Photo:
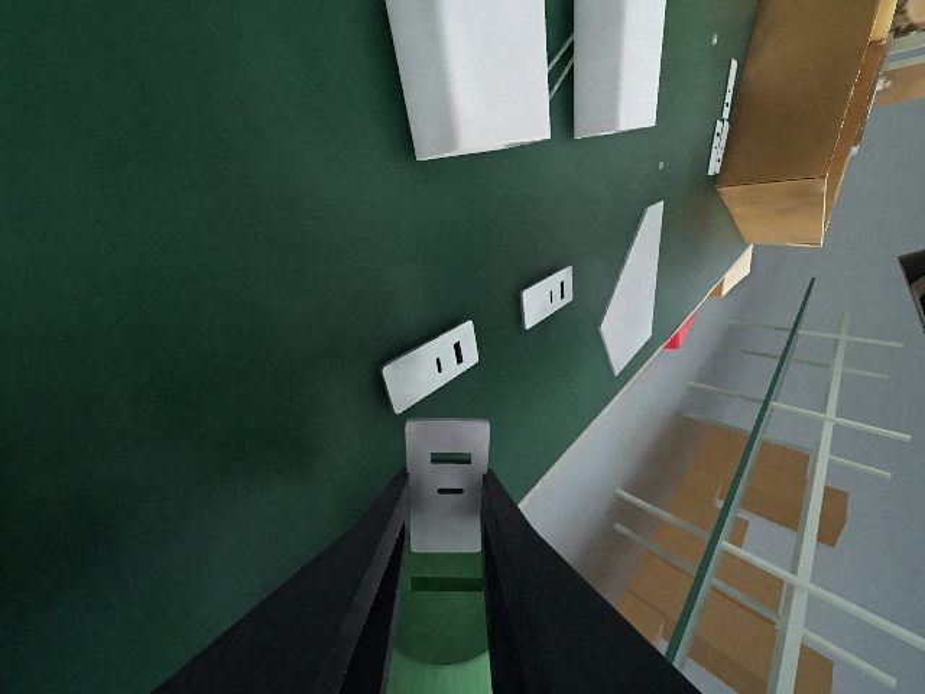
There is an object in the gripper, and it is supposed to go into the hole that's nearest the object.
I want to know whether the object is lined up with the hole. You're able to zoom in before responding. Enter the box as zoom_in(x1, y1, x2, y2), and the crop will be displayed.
zoom_in(310, 360, 590, 640)
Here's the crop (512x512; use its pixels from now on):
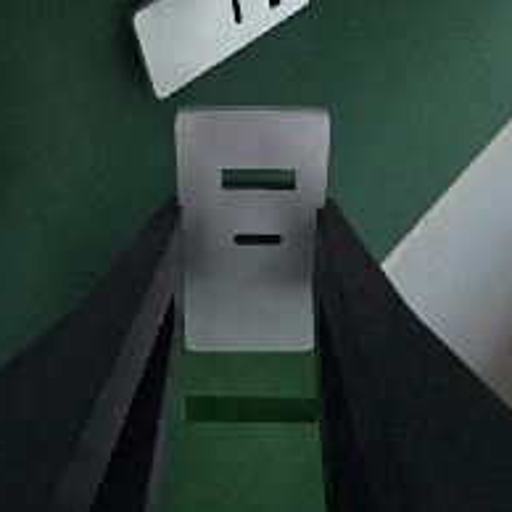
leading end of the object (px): [250, 346]
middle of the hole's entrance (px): [250, 409]
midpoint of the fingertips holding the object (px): [250, 225]
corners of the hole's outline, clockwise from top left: [184, 395], [317, 397], [318, 423], [180, 421]
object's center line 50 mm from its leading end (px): [253, 114]
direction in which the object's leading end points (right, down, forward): [-0.03, 0.92, 0.40]
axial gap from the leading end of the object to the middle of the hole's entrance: 1.82 cm
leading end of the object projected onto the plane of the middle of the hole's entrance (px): [251, 422]

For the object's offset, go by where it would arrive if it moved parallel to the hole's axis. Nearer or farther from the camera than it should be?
nearer

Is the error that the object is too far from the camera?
No

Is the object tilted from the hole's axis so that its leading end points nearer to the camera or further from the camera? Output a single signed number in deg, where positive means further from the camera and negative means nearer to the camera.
6.7

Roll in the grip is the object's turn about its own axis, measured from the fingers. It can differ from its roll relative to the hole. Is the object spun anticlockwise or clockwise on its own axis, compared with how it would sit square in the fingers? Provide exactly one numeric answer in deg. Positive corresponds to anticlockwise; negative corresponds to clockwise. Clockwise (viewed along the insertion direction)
0.5
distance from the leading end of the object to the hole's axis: 0.27 cm
